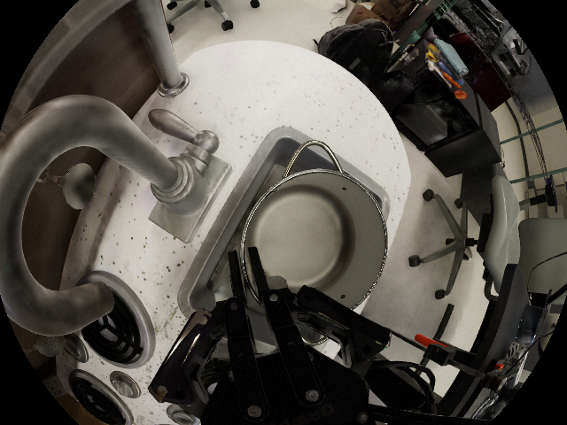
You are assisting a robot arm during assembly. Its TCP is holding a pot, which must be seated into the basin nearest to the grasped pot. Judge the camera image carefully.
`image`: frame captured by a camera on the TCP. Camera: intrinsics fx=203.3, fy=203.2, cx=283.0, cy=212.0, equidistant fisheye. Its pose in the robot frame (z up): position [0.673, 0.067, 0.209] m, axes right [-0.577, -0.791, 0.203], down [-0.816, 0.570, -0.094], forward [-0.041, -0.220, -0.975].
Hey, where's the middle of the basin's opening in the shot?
(297, 251)
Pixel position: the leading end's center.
(300, 241)
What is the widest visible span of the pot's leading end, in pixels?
96 px
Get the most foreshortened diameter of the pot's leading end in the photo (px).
91 px
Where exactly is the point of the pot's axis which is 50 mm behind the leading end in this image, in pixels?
(319, 250)
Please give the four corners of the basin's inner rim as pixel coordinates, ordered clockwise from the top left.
(282, 131), (385, 200), (308, 356), (184, 305)
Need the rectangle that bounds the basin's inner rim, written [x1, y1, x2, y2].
[184, 131, 385, 356]
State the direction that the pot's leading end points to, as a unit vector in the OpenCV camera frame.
[-0.23, -0.01, 0.97]
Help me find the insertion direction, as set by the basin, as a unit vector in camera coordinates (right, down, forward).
[-0.20, 0.09, 0.97]
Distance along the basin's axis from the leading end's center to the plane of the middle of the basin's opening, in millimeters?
Unclear at this size: probably 0 to 15 mm. A closer look would settle it.
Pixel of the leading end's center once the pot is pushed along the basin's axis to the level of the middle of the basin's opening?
(298, 240)
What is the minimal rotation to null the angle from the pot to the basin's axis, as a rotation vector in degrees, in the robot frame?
[2, 6, 0]
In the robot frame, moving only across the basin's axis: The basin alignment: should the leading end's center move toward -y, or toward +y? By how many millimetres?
+y, 8.1 mm
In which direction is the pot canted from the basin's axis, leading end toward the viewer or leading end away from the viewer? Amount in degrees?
Toward, 3°
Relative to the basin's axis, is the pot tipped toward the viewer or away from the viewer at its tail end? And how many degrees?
Away, 3°
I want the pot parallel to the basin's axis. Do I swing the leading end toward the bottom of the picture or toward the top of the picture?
Down
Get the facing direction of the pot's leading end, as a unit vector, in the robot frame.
[0.11, -0.04, -0.99]
